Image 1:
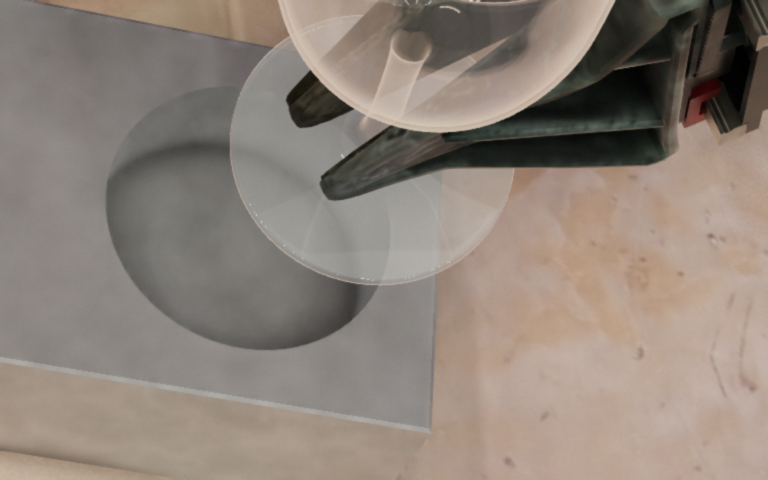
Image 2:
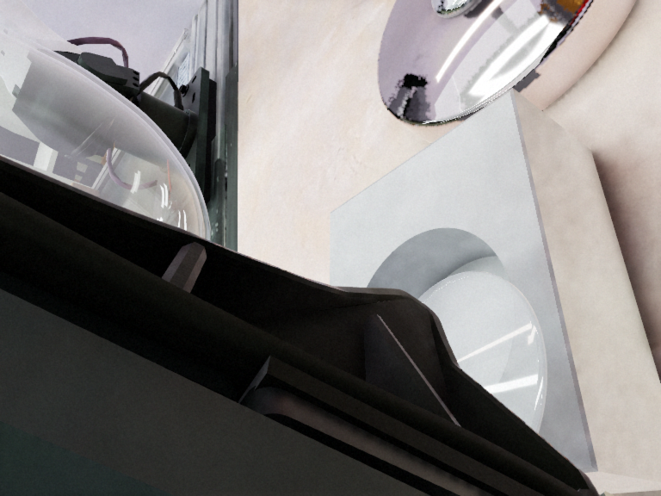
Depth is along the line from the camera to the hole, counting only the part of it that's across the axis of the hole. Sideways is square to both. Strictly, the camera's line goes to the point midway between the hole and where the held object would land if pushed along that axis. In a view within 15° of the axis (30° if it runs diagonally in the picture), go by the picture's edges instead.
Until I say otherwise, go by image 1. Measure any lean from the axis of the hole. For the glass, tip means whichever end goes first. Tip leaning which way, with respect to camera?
Away from the camera.
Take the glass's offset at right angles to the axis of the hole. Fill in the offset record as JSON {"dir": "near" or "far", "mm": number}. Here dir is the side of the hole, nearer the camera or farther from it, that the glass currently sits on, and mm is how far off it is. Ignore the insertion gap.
{"dir": "far", "mm": 25.8}
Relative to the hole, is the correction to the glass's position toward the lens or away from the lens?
Toward the lens
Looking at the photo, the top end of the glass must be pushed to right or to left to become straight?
right
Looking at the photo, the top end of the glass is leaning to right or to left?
left
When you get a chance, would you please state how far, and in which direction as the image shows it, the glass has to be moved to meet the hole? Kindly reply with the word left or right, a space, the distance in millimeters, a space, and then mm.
left 17.0 mm
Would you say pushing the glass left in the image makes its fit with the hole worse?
No
